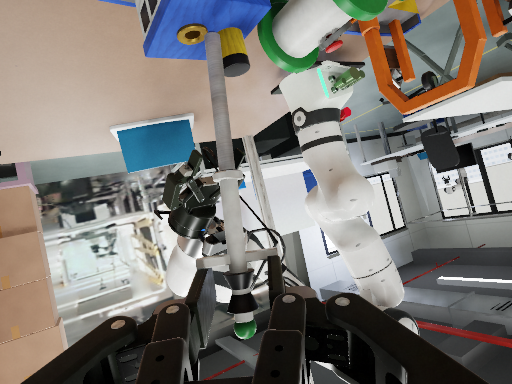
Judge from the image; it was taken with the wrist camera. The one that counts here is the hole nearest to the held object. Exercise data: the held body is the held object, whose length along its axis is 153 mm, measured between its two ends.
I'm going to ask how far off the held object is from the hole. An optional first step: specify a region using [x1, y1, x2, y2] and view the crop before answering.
[170, 0, 280, 110]
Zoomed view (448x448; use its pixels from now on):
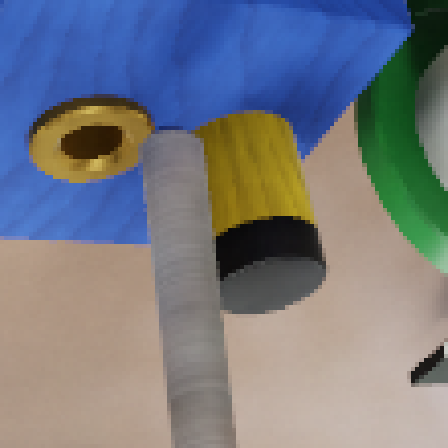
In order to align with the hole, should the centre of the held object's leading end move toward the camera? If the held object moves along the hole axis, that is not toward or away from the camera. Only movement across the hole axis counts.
no
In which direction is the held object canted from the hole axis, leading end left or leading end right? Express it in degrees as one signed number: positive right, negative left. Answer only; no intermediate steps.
+7
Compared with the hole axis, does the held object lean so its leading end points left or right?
right
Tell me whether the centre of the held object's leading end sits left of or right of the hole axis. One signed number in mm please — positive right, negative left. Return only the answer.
+10
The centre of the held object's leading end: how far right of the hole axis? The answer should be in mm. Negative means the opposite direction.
+10
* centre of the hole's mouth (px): (93, 148)
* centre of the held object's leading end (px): (169, 134)
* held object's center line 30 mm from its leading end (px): (196, 367)
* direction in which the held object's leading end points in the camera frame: [-0.12, -0.99, 0.06]
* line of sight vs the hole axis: 60°
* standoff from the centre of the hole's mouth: 6 mm
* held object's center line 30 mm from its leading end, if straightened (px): (224, 362)
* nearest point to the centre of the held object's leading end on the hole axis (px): (103, 190)
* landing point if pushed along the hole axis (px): (158, 90)
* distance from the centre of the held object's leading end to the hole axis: 14 mm
